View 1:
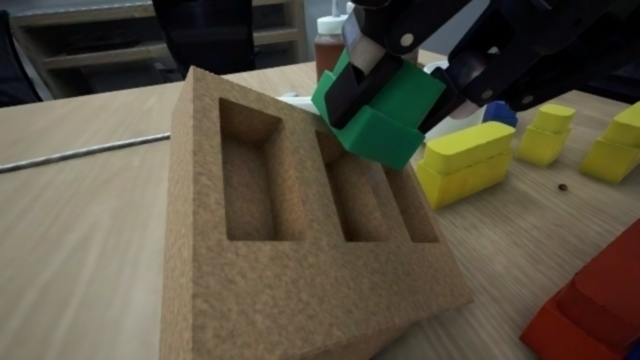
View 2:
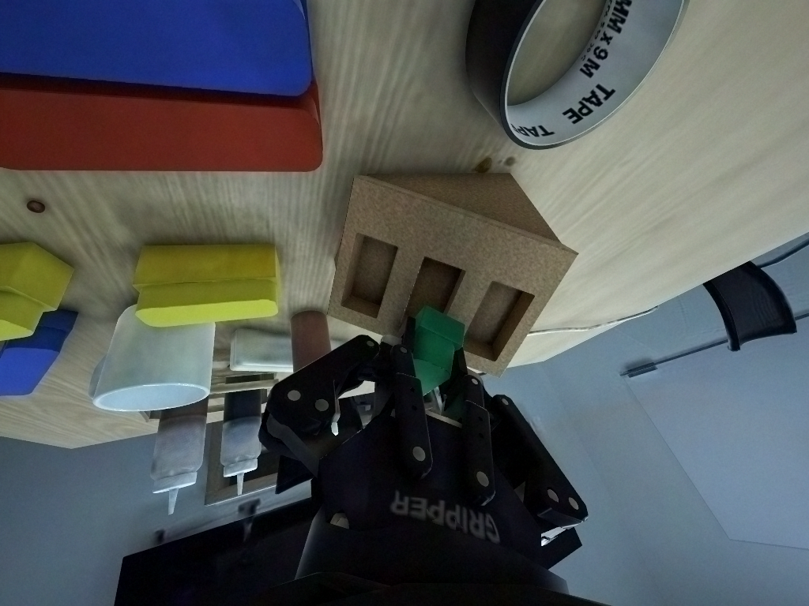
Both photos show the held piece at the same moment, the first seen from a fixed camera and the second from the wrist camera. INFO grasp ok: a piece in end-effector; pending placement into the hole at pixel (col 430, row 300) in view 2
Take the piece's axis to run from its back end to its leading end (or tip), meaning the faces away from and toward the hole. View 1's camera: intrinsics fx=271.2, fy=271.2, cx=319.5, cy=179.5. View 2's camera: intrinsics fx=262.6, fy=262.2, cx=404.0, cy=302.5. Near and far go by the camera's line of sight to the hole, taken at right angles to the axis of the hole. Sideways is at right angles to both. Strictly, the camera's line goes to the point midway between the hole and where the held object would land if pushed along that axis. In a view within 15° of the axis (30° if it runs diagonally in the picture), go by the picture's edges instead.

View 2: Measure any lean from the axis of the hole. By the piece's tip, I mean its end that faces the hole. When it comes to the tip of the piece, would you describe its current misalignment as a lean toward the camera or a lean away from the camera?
Toward
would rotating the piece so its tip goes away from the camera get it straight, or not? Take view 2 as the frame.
yes
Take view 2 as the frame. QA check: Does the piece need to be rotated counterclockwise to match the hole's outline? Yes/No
Yes
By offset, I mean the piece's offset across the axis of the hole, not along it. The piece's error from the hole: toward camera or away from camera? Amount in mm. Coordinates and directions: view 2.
Away from camera, 23.1 mm.
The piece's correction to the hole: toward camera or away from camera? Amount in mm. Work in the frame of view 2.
Toward camera, 23.1 mm.
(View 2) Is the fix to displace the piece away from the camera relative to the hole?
No
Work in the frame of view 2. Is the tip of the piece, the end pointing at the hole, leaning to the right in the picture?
Yes
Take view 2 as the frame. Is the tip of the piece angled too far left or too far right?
Too far right
